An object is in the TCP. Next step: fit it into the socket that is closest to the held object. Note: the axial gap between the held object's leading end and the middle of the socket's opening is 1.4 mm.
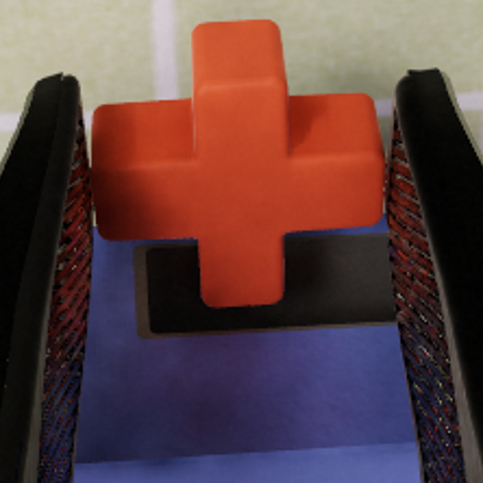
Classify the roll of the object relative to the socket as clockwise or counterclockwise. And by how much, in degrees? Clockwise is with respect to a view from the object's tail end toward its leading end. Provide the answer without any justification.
2° clockwise
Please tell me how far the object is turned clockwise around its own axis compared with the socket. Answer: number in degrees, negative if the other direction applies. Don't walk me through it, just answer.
2
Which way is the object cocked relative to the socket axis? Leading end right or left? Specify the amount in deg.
2° right
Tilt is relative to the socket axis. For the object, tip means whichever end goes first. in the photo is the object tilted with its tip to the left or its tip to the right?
right
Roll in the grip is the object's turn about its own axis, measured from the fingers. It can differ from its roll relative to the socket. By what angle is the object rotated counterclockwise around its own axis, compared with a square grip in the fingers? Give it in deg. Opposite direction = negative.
2
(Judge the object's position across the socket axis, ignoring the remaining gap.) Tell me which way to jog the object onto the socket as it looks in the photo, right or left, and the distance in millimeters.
Right, 5.5 millimeters
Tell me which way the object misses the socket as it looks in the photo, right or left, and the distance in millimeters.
Left, 5.5 millimeters
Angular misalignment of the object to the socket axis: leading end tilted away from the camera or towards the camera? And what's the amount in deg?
8° towards
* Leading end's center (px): [240, 273]
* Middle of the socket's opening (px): [285, 283]
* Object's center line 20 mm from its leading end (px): [239, 145]
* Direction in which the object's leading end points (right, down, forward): [-0.02, 0.77, 0.64]
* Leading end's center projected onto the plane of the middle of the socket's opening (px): [240, 281]
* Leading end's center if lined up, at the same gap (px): [285, 276]
